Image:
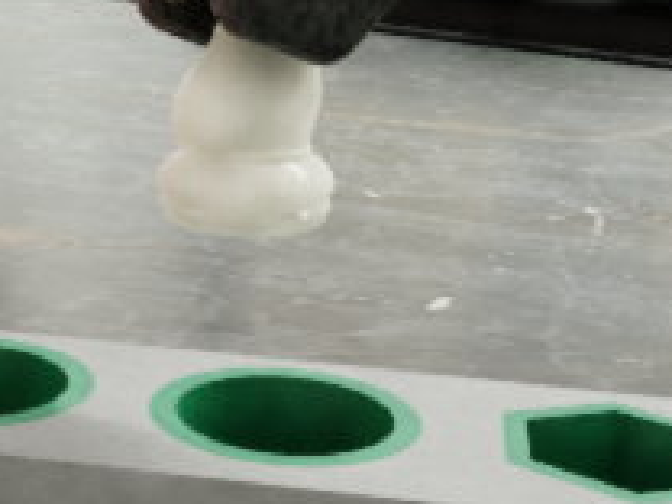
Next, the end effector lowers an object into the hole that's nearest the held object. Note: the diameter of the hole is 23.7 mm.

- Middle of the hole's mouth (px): (285, 413)
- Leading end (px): (244, 217)
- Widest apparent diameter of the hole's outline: 221 px
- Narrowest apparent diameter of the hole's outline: 79 px
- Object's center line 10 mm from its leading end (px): (247, 123)
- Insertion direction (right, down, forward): [-0.06, 0.98, 0.17]
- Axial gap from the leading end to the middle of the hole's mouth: 21.5 mm
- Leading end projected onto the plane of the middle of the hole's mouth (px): (232, 412)
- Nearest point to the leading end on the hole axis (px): (298, 219)
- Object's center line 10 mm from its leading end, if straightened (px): (249, 124)

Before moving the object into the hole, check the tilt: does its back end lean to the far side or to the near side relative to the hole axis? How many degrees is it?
0°

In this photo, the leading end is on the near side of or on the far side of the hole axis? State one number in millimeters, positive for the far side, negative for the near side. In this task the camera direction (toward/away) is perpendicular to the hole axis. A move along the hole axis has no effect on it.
-0.9
